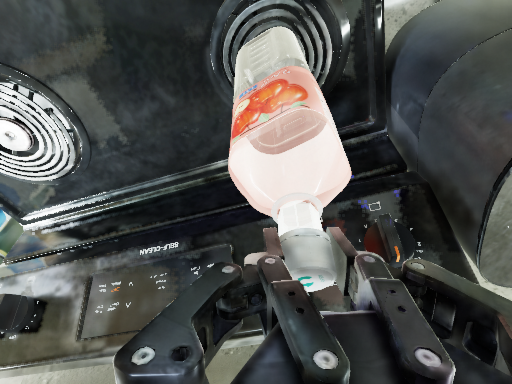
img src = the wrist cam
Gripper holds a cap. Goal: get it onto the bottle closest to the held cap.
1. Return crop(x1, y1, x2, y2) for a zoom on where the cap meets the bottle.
crop(250, 200, 350, 300)
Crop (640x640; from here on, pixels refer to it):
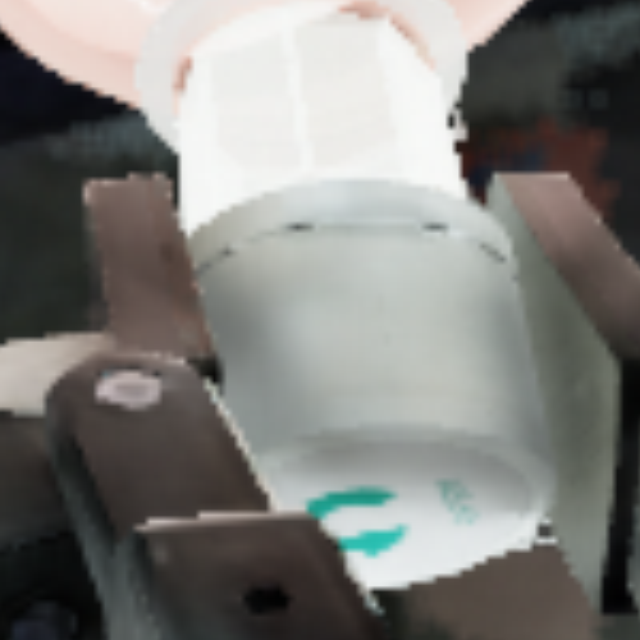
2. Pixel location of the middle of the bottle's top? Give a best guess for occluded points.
[327, 256]
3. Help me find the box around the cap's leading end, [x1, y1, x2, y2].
[161, 173, 511, 362]
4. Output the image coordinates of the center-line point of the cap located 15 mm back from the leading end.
[360, 426]
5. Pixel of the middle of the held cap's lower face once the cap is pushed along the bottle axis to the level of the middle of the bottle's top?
[329, 242]
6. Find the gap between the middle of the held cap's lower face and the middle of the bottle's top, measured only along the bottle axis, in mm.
3.6
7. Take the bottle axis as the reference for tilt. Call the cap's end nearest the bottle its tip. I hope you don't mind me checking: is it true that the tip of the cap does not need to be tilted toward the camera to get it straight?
Yes
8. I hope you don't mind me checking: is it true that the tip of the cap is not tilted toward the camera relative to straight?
No
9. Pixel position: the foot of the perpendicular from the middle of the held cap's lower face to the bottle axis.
[333, 288]
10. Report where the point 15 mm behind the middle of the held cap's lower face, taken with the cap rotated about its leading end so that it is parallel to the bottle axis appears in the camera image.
[358, 420]
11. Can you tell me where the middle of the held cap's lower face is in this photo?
[335, 274]
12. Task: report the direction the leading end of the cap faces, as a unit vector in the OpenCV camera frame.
[-0.03, -0.74, 0.67]
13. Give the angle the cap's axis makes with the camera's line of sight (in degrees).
59
